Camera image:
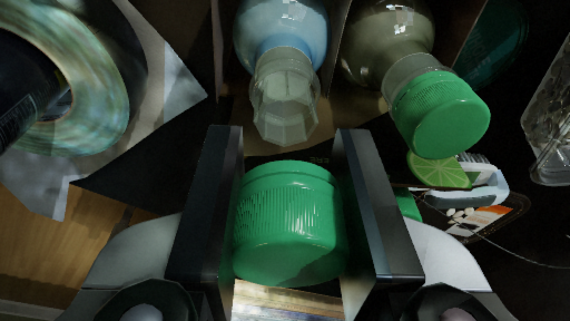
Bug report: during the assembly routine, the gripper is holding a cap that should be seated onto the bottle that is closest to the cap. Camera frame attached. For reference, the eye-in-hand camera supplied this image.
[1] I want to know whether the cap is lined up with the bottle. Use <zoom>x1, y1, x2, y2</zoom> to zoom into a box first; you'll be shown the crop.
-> <zoom>110, 1, 430, 321</zoom>
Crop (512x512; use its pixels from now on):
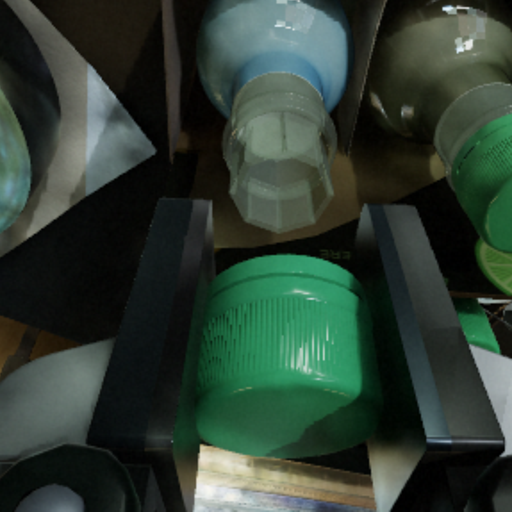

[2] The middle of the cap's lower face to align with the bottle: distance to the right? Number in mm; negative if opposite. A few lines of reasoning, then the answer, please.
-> Leading end at [284, 308], bottle at [282, 194]
Gap along the axis ≈ 28.7 mm
Pushed straight on, it lands at [279, 195]
Its miss has a component of 3.2 px to the left
Scale that way ≈ 5.03 px/mm
Offset = 3.2 / 5.03 = 0.6 mm
Answer: 0.6

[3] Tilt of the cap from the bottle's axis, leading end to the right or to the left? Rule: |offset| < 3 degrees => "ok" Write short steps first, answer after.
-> Leading end at [284, 308]
10 mm back along its center line: [285, 367]
If it were straight, that would be at [286, 365]
The difference has a component of 1.3 px to the left
At about 7.25 px/mm, that's 1.3 / 7.25 = 0.2 mm
Its back end leans asin(0.2 / 10) = 1° that way, so its leading end points to the right
Answer: ok

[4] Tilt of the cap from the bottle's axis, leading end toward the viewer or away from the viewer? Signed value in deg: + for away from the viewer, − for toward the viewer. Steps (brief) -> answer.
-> Leading end at [284, 308]
10 mm back along its center line: [285, 367]
If it were straight, that would be at [286, 365]
The difference has a component of 2.4 px away from the viewer
At about 3.93 px/mm, that's 2.4 / 3.93 = 0.6 mm
Its back end leans asin(0.6 / 10) = 3° that way, so its leading end points toward the viewer
Answer: -3

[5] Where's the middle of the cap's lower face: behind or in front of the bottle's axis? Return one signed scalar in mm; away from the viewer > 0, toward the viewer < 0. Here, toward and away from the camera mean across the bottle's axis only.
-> 0.3
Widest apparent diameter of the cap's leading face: 165 px
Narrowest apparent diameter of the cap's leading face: 96 px
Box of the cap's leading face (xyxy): [201, 253, 366, 350]
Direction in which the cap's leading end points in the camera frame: [-0.01, -0.74, 0.67]
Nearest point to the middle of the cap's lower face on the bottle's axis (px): [288, 306]
